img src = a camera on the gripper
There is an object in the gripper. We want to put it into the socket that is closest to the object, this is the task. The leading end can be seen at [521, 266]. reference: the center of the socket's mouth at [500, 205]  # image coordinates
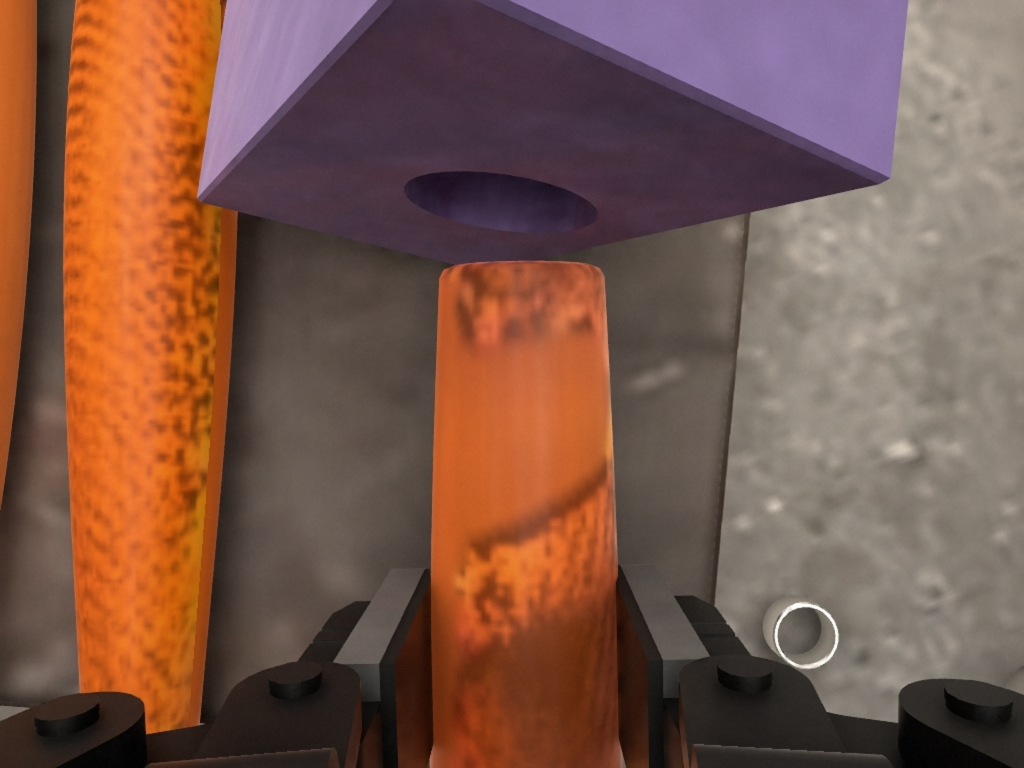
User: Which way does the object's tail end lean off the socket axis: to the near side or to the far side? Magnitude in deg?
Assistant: 8° to the far side

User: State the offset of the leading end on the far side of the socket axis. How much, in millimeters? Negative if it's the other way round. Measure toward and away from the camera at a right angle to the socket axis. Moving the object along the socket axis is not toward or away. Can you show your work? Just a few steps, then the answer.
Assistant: Leading end at [521, 266], socket at [500, 205]
Gap along the axis ≈ 8.8 mm
Pushed straight in, it lands at [529, 203]
Its miss has a component of 5.6 px to the near side
Scale that way ≈ 2.05 px/mm
Offset = 5.6 / 2.05 = 2.7 mm
=> -2.7

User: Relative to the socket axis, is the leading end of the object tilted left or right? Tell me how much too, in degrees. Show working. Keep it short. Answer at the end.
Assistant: Leading end at [521, 266]
50 mm back along its center line: [524, 619]
If it were straight, that would be at [475, 632]
The difference has a component of 49.9 px right
At about 7.22 px/mm, that's 49.9 / 7.22 = 6.9 mm
Its tail end leans asin(6.9 / 50) = 8° that way, so its leading end points left
=> 8° left
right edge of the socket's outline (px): [597, 218]
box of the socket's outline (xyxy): [403, 171, 598, 232]
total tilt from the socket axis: 11°
